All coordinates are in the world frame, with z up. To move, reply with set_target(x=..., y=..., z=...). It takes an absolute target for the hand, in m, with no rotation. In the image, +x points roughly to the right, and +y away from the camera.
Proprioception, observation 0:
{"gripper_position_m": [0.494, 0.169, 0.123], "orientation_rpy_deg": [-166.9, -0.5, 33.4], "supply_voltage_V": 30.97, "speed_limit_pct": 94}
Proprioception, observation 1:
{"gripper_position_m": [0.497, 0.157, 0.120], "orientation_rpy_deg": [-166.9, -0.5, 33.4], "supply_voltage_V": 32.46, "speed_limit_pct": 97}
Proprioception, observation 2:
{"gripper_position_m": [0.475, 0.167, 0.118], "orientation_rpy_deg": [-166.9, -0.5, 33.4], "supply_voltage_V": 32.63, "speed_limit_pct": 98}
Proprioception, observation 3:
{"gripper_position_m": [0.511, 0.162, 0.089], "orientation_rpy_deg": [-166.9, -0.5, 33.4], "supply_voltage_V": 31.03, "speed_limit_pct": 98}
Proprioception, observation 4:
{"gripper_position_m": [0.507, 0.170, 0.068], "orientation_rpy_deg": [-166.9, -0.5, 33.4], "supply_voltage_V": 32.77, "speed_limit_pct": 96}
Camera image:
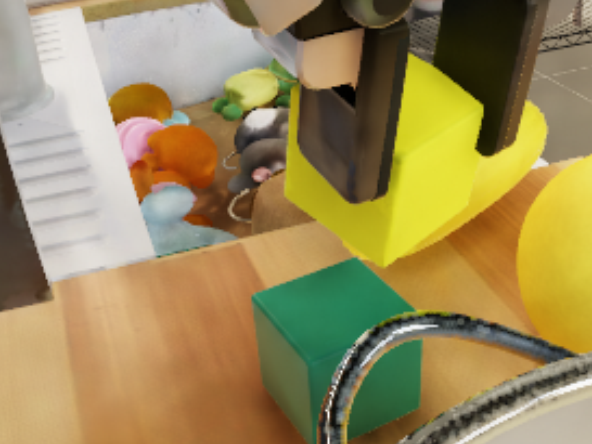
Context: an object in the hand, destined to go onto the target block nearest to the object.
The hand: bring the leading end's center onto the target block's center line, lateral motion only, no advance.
set_target(x=0.497, y=0.162, z=0.068)

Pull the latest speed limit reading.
96%

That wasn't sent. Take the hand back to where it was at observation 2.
set_target(x=0.475, y=0.167, z=0.118)
